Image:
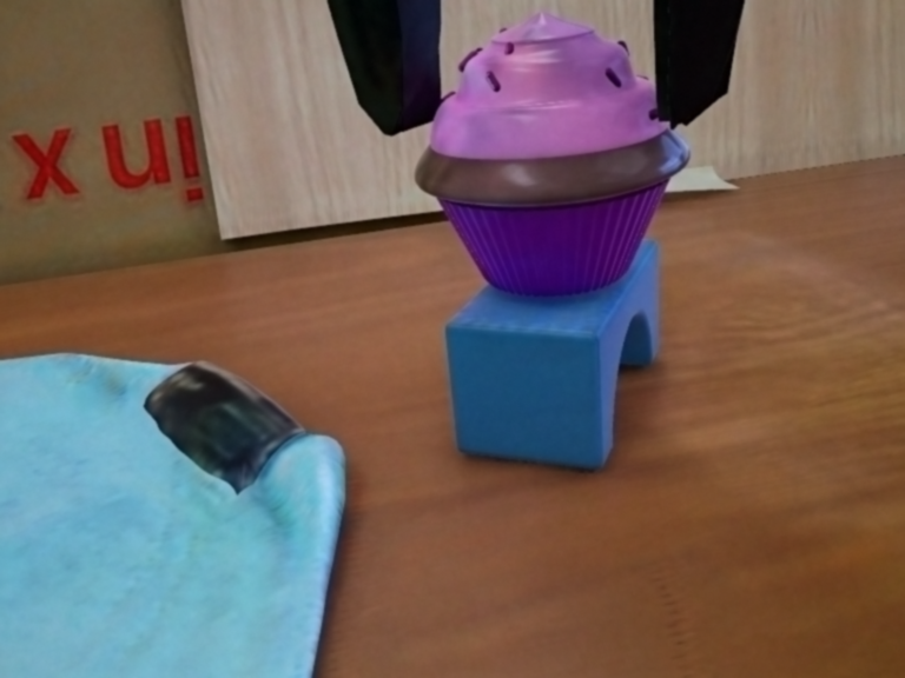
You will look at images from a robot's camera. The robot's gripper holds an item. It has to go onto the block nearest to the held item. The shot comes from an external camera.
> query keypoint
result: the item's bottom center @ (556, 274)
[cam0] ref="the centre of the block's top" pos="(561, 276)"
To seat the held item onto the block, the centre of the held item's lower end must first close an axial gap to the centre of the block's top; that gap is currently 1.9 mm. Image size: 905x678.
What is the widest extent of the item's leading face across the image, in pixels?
147
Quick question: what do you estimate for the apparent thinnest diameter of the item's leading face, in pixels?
49
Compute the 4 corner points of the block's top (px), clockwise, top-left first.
(441, 324), (534, 234), (659, 237), (598, 335)
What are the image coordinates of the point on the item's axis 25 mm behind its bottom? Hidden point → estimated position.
(549, 155)
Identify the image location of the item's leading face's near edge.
(557, 300)
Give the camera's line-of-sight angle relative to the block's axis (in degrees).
71
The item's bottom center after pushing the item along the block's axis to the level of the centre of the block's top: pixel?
(556, 282)
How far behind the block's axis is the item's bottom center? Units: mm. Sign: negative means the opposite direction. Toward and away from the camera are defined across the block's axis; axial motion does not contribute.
-4
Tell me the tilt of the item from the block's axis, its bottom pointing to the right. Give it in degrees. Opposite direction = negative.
1
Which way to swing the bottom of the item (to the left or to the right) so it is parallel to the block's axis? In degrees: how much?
1° left
